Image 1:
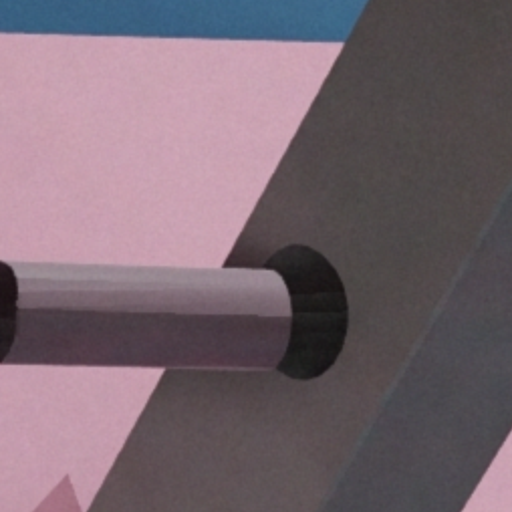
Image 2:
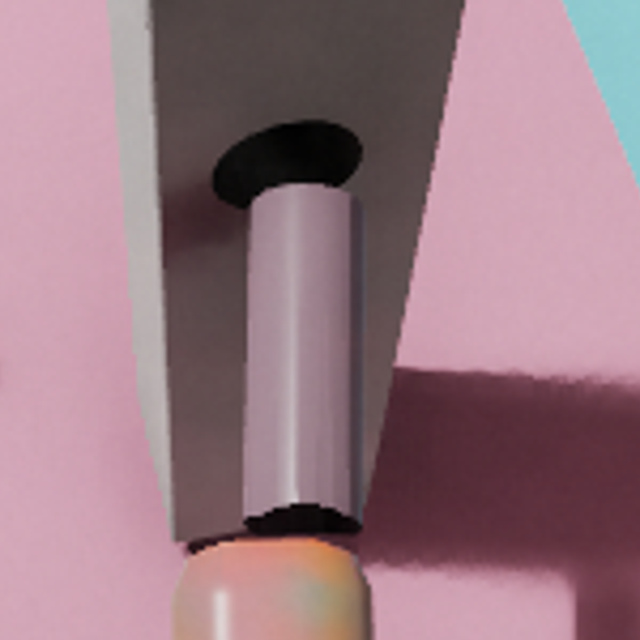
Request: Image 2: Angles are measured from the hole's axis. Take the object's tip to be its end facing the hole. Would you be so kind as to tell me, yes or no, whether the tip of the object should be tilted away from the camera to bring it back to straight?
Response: Yes

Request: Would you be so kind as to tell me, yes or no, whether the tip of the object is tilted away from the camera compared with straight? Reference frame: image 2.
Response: No

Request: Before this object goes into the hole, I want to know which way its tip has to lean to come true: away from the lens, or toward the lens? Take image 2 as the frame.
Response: Away from the lens

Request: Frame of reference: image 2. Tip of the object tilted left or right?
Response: Right

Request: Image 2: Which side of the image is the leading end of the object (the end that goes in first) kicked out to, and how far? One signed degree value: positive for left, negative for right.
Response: -13.4°
